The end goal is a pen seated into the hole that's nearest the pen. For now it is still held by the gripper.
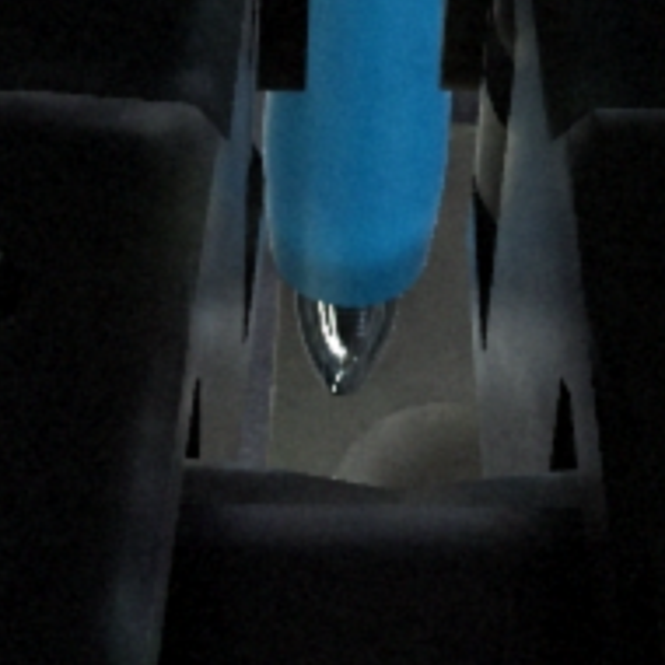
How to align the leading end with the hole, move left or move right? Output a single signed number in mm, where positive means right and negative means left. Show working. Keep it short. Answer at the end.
Leading end at (342, 379), hole at (446, 500)
Gap along the axis ≈ 5.9 mm
Pushed straight in, it lands at (341, 430)
Its miss has a component of 107.1 px left
Scale that way ≈ 15.29 px/mm
Offset = 107.1 / 15.29 = 7.0 mm
Answer: 7.0
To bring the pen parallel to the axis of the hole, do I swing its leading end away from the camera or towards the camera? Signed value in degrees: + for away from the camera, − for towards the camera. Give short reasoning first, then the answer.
If it were straight, the pen would be seen about 34° from end-on
It's seen about 40° from end-on
Its back end leans 40 - 34 = 6° away from the camera, so its leading end points towards the camera
Answer: 6
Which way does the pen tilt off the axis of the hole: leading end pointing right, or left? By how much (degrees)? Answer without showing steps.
Left, 1 deg
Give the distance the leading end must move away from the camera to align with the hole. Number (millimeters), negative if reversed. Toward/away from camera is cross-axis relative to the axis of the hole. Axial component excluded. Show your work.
Leading end at (342, 379), hole at (446, 500)
Gap along the axis ≈ 5.9 mm
Pushed straight in, it lands at (341, 430)
Its miss has a component of 66.5 px away from the camera
Scale that way ≈ 13.09 px/mm
Offset = 66.5 / 13.09 = 5.1 mm
Answer: -5.1
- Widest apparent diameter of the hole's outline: 230 px
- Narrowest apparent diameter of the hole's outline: 198 px
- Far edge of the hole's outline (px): (448, 403)
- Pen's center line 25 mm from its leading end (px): (356, 101)
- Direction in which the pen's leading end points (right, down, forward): [-0.08, 0.76, 0.64]
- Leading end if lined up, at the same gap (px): (449, 450)
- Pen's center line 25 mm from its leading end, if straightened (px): (348, 135)
